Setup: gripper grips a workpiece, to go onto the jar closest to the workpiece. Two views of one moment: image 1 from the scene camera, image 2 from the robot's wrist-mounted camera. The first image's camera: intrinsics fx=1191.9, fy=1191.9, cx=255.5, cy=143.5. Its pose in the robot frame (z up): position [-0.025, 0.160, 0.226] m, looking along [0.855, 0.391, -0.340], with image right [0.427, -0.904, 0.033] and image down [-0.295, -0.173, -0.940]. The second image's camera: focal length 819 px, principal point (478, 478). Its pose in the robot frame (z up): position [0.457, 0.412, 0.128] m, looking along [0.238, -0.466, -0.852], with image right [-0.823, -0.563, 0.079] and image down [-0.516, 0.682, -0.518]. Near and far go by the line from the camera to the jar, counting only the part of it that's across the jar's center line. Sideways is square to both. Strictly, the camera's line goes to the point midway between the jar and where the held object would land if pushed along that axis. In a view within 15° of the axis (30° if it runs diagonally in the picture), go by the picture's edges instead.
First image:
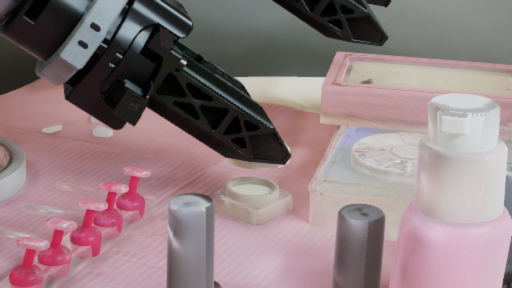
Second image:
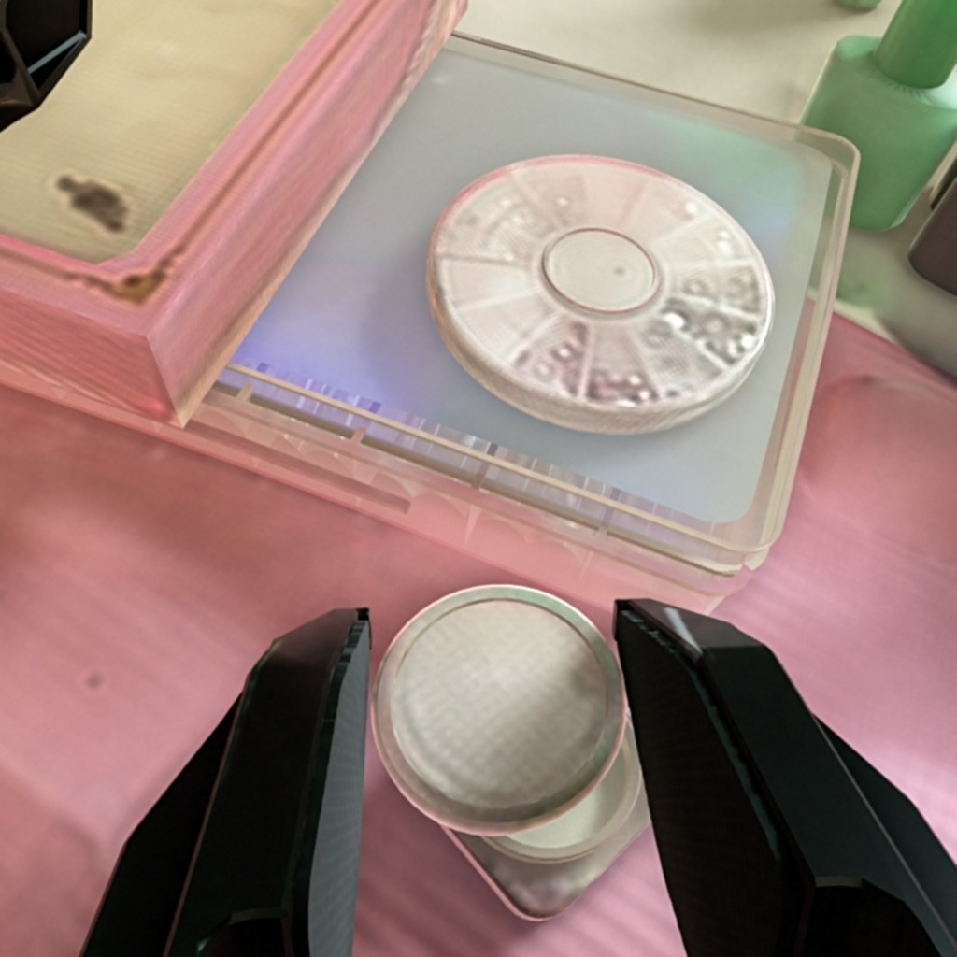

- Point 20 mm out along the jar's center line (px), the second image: (574, 720)
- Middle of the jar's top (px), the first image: (252, 185)
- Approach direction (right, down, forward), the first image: [-0.03, 0.94, 0.34]
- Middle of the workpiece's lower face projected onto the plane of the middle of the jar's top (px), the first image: (257, 179)
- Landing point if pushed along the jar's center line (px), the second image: (490, 731)
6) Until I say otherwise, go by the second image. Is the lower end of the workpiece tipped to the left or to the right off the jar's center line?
Right
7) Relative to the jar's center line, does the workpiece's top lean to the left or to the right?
Left
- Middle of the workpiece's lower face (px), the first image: (258, 159)
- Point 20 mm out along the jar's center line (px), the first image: (254, 146)
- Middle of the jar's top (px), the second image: (548, 759)
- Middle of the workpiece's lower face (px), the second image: (497, 710)
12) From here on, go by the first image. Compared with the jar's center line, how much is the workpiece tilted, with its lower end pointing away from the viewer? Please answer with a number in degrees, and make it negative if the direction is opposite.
-2
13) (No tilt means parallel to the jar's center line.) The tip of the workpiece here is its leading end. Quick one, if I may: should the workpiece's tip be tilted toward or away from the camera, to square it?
Away
